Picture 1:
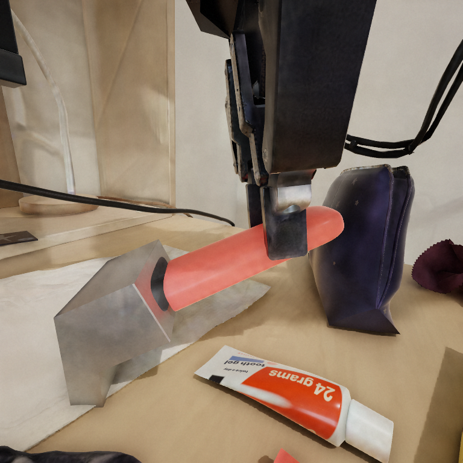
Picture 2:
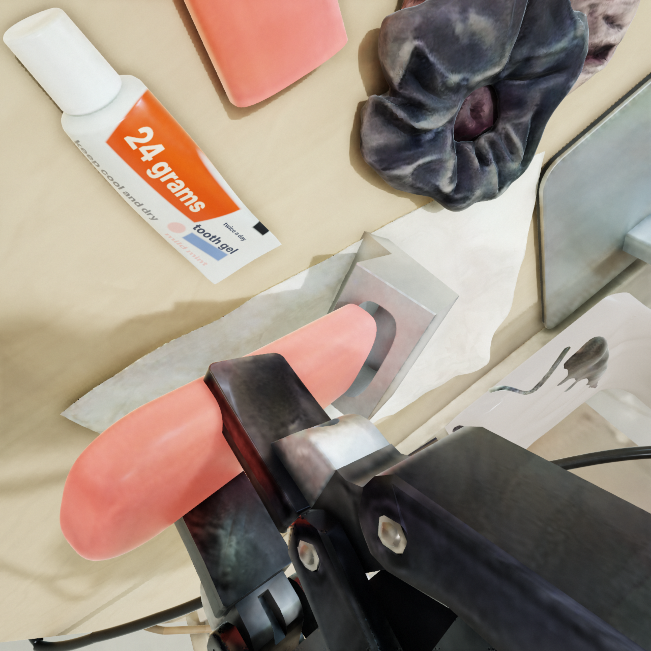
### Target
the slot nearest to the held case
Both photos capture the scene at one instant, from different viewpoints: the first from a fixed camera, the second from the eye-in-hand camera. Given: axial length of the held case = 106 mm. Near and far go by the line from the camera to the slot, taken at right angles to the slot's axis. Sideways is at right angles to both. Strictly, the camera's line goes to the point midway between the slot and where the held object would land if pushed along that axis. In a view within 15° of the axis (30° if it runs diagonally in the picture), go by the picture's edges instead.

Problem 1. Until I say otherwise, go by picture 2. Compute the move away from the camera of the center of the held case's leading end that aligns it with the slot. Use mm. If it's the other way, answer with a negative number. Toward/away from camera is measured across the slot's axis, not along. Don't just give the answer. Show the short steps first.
Picture 2: leading end at [343, 352], slot at [359, 351]
Picture 1: leading end at [172, 283], slot at [163, 280]
Let g be the gap along the axis, d the offset away from picture 2's camera, and s the offset downward in picture 2
s ≈ -3.5 mm
In picture 2 it looks 5.5 mm out along the axis: 0.51 g + 0.86 d + 0.02 s = 5.5
In picture 1 it looks 4.2 mm out along the axis: 0.94 g + 0.35 d = 4.2
Solving: g = 2.6 mm, d = 4.9 mm
=> -4.9
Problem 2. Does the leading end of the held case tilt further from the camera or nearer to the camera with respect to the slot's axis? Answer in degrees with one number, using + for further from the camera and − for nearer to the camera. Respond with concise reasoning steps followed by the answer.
If it were straight, the held case would be seen about 33° from end-on
It's seen about 33° from end-on
Its rear end leans 33 - 33 = 0°
=> 0
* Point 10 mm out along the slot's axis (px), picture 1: [178, 274]
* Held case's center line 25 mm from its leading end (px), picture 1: [209, 266]
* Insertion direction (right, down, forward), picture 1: [-0.92, 0.39, 0.02]
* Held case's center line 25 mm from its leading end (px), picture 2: [311, 373]
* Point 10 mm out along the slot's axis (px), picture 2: [348, 359]
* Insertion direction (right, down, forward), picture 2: [0.49, -0.23, 0.84]
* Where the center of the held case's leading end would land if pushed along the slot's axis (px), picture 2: [346, 350]
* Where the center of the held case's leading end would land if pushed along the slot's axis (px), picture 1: [168, 284]
